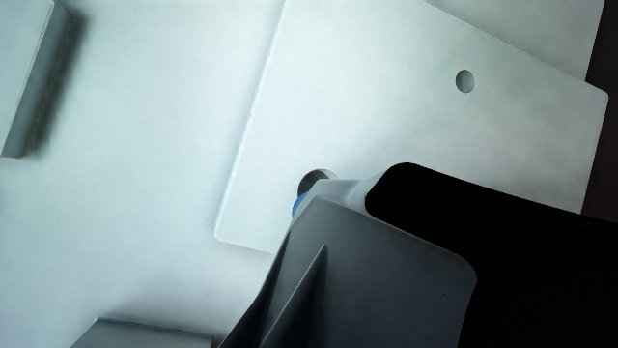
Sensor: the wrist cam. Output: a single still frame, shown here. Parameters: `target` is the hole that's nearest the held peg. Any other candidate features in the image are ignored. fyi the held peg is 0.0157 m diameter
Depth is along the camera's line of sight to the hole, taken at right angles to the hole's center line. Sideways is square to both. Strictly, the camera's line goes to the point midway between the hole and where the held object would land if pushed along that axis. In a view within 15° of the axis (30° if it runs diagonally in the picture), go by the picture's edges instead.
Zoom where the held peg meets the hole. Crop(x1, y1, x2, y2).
crop(220, 160, 370, 310)
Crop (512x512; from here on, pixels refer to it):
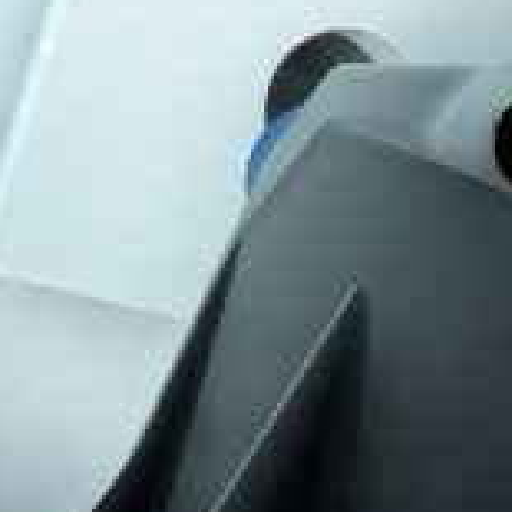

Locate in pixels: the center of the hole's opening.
(346,111)

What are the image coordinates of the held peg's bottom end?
(321,179)

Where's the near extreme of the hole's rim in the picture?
(273,76)

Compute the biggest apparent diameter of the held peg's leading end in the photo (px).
158

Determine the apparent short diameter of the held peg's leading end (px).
149

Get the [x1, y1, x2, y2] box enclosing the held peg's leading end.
[244, 101, 394, 258]

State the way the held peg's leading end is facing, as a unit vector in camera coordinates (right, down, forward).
[-0.25, 0.05, 0.97]

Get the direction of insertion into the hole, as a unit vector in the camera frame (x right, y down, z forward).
[-0.22, -0.01, 0.98]

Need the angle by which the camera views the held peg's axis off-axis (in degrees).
17

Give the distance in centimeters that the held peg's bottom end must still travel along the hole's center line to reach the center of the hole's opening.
0.1 cm

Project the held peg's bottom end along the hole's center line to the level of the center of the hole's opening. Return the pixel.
(318,178)

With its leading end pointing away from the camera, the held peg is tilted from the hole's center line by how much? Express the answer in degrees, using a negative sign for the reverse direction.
0
